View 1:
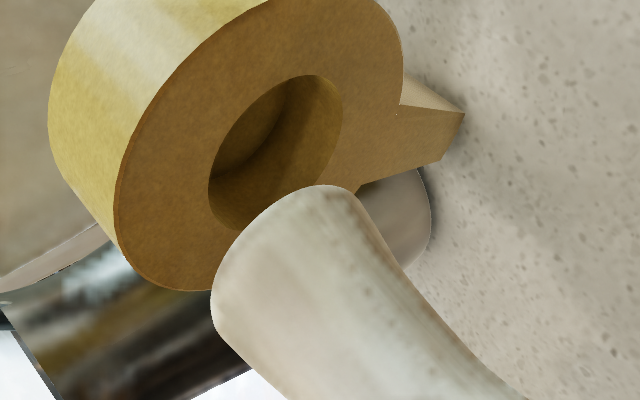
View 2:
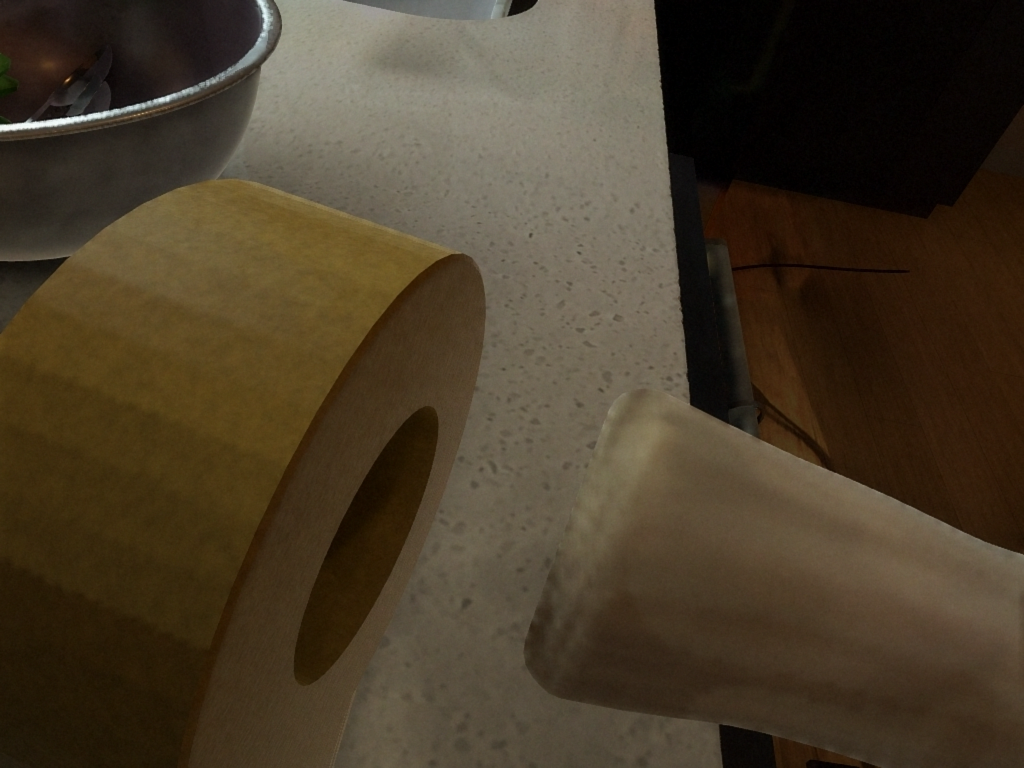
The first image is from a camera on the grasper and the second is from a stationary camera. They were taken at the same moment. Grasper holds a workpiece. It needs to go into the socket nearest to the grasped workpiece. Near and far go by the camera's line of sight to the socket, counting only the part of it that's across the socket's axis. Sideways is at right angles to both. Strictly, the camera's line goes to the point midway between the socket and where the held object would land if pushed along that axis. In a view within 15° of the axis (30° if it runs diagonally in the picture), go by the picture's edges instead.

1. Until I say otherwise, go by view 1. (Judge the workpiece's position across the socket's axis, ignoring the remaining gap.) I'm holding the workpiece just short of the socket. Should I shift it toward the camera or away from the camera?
I should shift it away from the camera.
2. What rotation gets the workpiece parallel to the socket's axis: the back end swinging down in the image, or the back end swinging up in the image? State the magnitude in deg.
0°
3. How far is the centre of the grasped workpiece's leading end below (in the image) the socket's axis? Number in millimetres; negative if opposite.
18.2
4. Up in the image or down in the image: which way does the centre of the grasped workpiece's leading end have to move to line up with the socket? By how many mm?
18.2 mm up
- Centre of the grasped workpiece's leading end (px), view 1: x=276, y=255
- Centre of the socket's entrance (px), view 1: x=278, y=157
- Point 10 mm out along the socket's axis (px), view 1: x=301, y=178
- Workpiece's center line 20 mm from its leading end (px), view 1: x=331, y=312
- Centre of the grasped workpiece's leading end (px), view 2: x=566, y=520
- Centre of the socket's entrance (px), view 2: x=377, y=538
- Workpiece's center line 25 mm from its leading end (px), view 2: x=740, y=588
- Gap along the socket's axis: 27.8 mm
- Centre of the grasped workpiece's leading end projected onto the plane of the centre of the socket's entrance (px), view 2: x=385, y=450
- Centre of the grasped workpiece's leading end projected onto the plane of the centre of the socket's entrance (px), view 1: x=211, y=187
